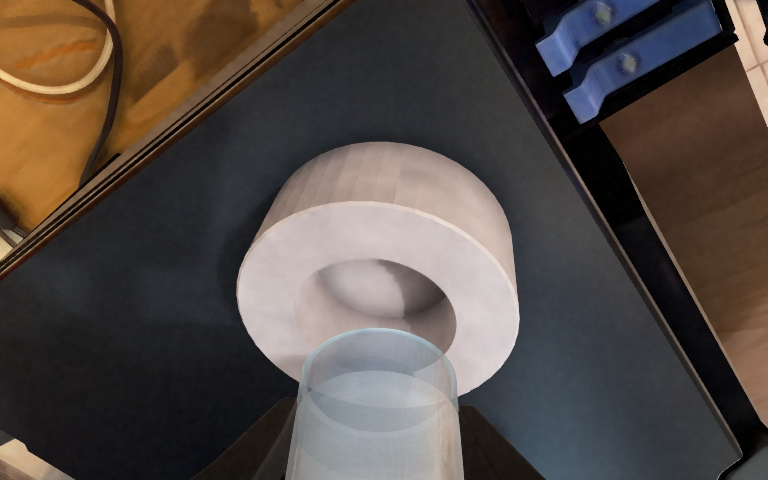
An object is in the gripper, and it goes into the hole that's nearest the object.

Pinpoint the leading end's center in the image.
(378, 385)
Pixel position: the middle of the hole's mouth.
(374, 321)
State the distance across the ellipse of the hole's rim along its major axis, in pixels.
164 px
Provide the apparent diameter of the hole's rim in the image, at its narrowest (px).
115 px
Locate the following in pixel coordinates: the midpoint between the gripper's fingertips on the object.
(377, 425)
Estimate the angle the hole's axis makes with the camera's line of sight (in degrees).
46°
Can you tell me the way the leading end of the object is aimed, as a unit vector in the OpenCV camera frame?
[0.02, -0.54, 0.84]
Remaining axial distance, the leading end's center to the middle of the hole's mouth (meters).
0.012 m
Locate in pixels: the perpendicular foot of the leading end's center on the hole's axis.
(366, 361)
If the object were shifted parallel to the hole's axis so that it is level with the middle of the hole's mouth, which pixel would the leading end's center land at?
(385, 345)
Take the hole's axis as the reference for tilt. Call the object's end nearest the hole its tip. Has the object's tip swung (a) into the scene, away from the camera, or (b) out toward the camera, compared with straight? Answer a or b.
a
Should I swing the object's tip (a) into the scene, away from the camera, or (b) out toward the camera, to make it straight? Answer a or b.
b
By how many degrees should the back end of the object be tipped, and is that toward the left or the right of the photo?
6°, toward the left.
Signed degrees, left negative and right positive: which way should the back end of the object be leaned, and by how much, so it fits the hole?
-6°
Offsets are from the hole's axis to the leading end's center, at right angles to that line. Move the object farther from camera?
No
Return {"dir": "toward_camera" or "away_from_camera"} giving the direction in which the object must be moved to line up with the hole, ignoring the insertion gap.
{"dir": "toward_camera"}
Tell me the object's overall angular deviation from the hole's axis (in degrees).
8°
